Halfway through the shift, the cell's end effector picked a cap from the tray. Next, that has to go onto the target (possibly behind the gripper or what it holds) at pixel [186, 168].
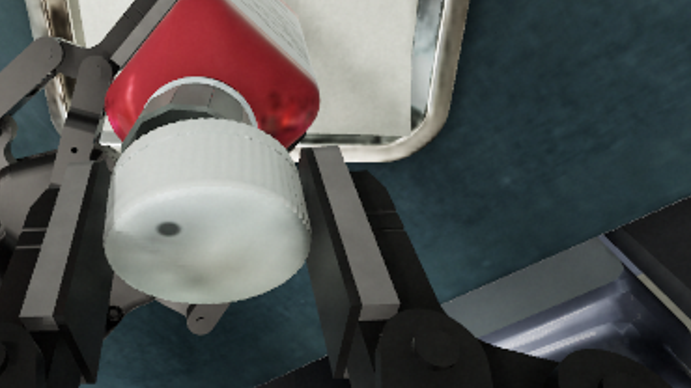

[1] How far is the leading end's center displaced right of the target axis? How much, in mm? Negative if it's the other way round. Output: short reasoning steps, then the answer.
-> Leading end at x=203, y=187, target at x=186, y=168
Gap along the axis ≈ 13.8 mm
Pushed straight on, it lands at x=211, y=159
Its miss has a component of 21.2 px right
Scale that way ≈ 4.01 px/mm
Offset = 21.2 / 4.01 = 5.3 mm
=> +5.3

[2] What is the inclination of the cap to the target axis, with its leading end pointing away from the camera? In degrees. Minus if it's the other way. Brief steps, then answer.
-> Leading end at x=203, y=187
10 mm back along its center line: x=205, y=224
If it were straight, that would be at x=197, y=213
The difference has a component of 9.8 px away from the camera
At about 4.0 px/mm, that's 9.8 / 4.0 = 2.4 mm
Its rear end leans asin(2.4 / 10) = 14° that way, so its leading end points towards the camera
=> -14

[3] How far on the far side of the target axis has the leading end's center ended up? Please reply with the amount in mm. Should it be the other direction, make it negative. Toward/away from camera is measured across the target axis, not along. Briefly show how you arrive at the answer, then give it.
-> Leading end at x=203, y=187, target at x=186, y=168
Gap along the axis ≈ 13.8 mm
Pushed straight on, it lands at x=211, y=159
Its miss has a component of 16.1 px towards the camera
Scale that way ≈ 3.49 px/mm
Offset = 16.1 / 3.49 = 4.6 mm
=> -4.6

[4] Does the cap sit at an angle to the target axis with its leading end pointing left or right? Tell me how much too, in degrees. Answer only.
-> left, 13°

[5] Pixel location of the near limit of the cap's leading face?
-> x=233, y=118
